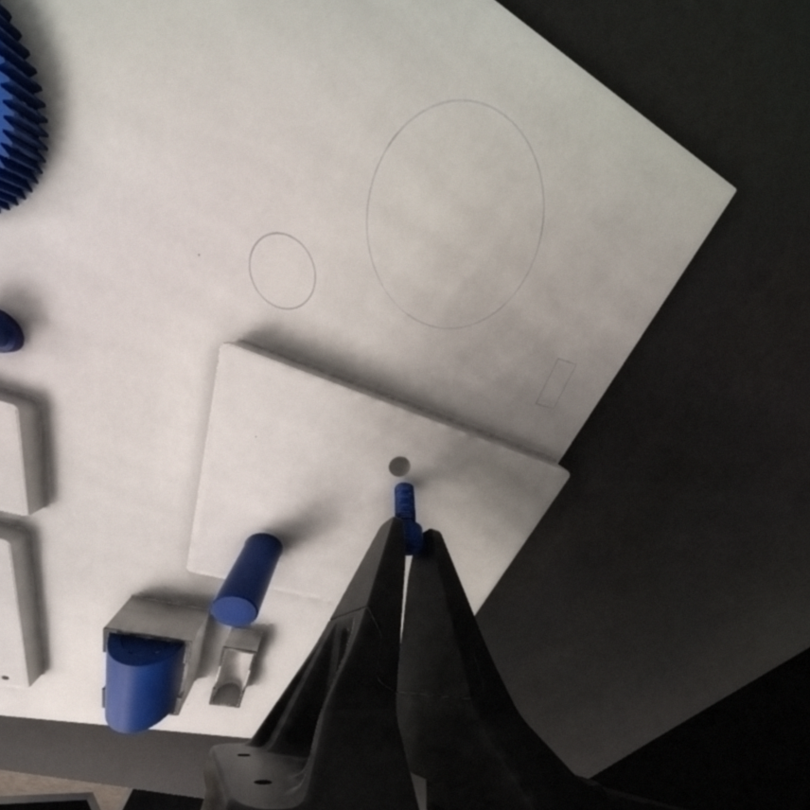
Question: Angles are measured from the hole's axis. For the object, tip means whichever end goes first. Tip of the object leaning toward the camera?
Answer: Yes
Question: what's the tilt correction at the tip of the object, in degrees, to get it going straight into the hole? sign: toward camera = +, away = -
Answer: -20.7°
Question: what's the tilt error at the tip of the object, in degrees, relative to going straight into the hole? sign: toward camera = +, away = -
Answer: +20.7°
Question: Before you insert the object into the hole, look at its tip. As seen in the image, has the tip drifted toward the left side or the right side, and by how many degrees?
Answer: The right side, 10.1 degrees
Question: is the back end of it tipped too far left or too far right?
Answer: left
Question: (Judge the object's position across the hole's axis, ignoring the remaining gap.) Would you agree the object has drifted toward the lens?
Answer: No
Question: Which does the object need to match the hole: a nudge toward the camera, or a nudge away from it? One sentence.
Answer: It needs a nudge toward the camera.
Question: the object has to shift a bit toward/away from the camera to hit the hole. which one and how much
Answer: toward, 8.8 mm
